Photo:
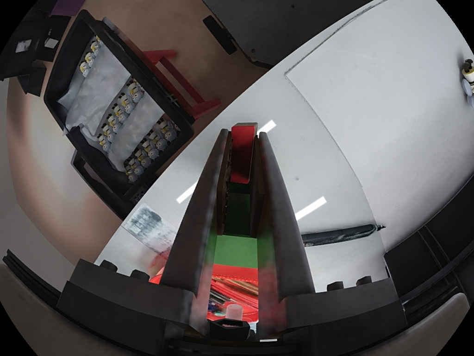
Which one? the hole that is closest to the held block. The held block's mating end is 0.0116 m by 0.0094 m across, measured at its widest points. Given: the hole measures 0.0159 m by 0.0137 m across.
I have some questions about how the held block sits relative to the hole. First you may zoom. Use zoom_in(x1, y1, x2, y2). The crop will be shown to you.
zoom_in(180, 100, 280, 200)
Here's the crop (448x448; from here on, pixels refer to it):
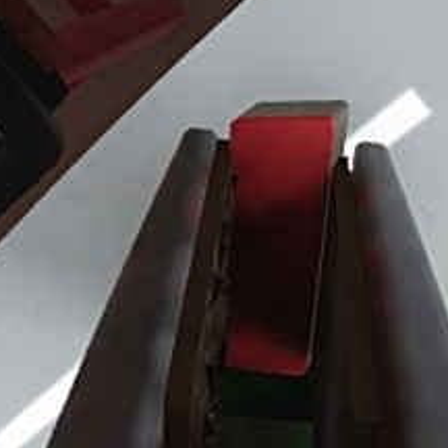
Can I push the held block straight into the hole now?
No. Twist the held block 12° counterclockwise, as seen from its back end. Then slide it straight in.
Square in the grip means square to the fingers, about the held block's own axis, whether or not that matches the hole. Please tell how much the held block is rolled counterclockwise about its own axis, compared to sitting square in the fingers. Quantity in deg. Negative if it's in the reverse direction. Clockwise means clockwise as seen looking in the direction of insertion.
-15
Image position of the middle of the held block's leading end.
(271, 357)
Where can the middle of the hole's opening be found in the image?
(270, 390)
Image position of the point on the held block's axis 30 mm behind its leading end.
(286, 136)
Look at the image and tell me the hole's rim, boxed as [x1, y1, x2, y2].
[204, 358, 330, 425]
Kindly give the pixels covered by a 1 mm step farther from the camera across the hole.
4.1
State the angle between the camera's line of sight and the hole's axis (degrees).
57°
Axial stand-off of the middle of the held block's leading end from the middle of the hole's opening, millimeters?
5.1 mm
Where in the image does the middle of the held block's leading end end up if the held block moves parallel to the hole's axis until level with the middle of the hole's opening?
(269, 389)
